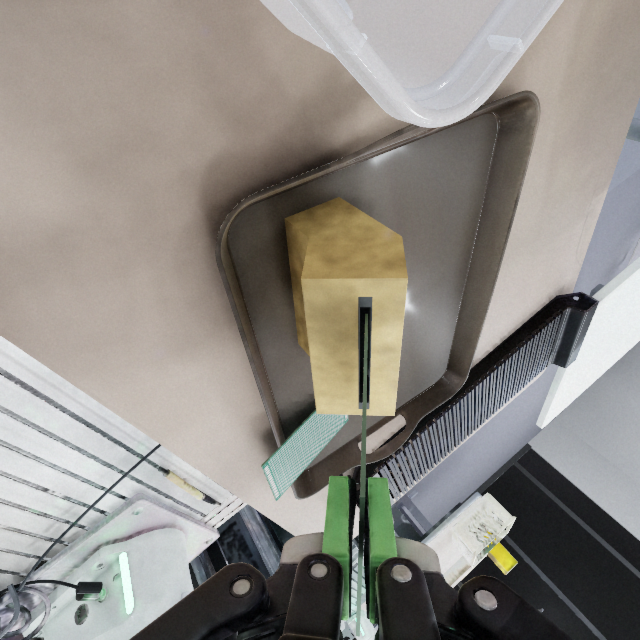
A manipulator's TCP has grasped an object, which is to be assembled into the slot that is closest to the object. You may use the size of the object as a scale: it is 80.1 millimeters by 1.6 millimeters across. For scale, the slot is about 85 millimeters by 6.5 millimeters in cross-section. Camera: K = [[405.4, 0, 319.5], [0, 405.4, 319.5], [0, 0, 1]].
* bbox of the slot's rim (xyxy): [359, 307, 371, 402]
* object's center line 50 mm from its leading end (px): [363, 431]
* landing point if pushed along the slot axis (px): [364, 361]
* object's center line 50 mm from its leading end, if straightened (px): [364, 446]
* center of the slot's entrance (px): [364, 360]
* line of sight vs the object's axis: 35.3 deg
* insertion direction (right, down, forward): [0.08, -0.66, 0.75]
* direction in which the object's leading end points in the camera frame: [0.11, -0.47, 0.88]
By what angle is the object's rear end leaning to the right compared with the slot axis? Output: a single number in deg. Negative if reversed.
-0.9
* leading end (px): [364, 372]
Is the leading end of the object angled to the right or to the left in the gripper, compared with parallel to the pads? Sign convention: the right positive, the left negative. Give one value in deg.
2.2
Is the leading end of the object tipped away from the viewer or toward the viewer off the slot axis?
away
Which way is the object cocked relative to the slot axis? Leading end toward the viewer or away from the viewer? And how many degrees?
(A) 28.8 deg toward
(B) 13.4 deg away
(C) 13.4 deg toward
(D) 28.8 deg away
B
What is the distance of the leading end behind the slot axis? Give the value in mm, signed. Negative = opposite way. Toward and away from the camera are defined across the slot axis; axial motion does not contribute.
0.8
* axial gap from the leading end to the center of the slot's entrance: 9.5 mm
